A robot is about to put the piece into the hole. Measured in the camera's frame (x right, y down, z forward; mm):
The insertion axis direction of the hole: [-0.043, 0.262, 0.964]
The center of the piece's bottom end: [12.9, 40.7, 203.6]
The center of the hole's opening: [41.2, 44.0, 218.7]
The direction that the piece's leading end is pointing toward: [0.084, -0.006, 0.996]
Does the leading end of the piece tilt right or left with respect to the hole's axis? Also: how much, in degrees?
Right, 7°
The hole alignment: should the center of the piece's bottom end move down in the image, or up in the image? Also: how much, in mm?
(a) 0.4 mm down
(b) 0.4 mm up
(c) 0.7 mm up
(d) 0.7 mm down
c
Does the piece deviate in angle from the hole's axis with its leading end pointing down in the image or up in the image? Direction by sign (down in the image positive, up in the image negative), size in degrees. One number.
-15
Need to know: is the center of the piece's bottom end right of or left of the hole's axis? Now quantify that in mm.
Left, 28.9 mm
